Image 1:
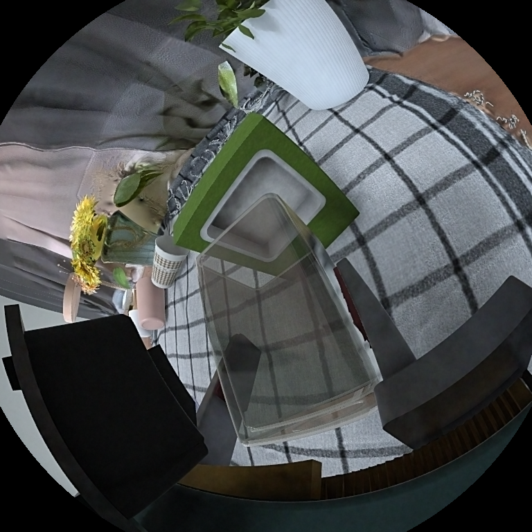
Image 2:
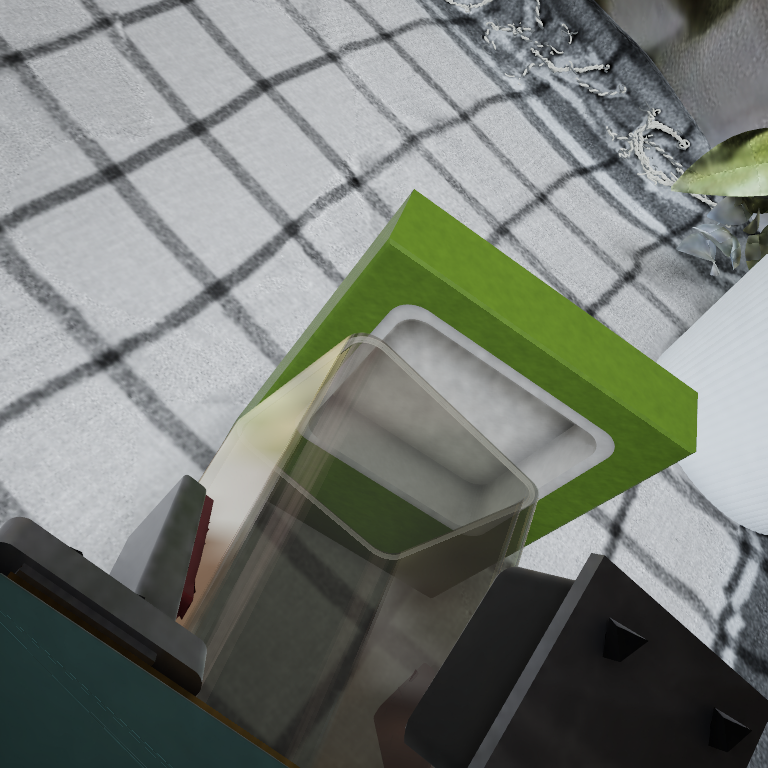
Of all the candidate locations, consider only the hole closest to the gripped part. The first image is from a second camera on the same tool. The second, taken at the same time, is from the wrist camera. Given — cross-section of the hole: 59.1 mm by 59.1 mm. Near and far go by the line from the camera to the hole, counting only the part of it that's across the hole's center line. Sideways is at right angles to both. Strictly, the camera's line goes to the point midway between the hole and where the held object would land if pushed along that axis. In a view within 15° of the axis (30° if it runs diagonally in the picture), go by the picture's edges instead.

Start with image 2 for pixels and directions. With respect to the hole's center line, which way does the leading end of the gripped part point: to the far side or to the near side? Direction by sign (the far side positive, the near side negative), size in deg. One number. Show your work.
If it were straight, the gripped part would be seen about 53° from end-on
It's seen about 51° from end-on
Its tail end leans 53 - 51 = 2° to the near side, so its leading end points to the far side
=> 2
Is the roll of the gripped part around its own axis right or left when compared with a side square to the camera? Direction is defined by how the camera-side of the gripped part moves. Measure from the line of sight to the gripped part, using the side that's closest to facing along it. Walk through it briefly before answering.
Across its leading end, its midline runs from (289, 380) to (461, 533)
Square to the camera, that would run from (269, 408) to (488, 512)
So it's rolled about 25° right
=> right
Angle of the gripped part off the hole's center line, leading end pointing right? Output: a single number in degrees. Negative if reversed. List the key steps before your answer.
Leading end at (378, 460)
50 mm back along its center line: (294, 639)
If it were straight, that would be at (304, 649)
The difference has a component of 12.3 px left
At about 5.08 px/mm, that's 12.3 / 5.08 = 2.4 mm
Its tail end leans asin(2.4 / 50) = 3° that way, so its leading end points right
=> 3
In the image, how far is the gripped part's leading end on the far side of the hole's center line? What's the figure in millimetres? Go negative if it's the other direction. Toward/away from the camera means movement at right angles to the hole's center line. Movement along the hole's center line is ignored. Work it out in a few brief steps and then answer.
Image 2: leading end at (378, 460), hole at (442, 436)
Image 1: leading end at (262, 251), hole at (267, 215)
Let g be the gap along the axis, d the offset away from image 2's camera, and s the offset to the right in image 2
s ≈ -13.1 mm
In image 2 it looks 10.3 mm out along the axis: 0.77 g + 0.64 d + 0.03 s = 10.3
In image 1 it looks -14.4 mm across the axis (right is positive): 0.65 d + 0.76 s = -14.4
Solving: g = 19.6 mm, d = -6.8 mm
=> -6.8
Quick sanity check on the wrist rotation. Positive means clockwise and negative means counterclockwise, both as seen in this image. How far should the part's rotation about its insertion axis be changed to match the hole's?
-10°
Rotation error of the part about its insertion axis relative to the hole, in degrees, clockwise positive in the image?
+10
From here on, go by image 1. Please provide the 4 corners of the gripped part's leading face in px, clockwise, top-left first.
(190, 262), (270, 187), (322, 243), (257, 291)
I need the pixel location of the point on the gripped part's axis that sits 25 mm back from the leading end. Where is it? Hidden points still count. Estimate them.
(276, 285)
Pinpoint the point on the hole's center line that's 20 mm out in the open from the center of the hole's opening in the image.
(280, 234)
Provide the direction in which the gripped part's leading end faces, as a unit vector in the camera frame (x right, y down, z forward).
[-0.30, -0.73, 0.61]
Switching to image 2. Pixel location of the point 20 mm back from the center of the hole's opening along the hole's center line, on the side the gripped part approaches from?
(423, 495)
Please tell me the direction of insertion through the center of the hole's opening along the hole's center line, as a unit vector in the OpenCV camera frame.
[0.29, -0.68, 0.67]
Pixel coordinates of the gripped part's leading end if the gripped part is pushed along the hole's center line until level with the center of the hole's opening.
(401, 402)
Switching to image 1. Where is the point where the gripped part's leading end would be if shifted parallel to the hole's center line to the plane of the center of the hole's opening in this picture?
(251, 231)
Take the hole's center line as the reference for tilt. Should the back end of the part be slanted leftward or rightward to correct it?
It should be slanted rightward.
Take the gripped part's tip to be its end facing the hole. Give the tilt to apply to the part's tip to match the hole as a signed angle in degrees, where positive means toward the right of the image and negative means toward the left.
-4°
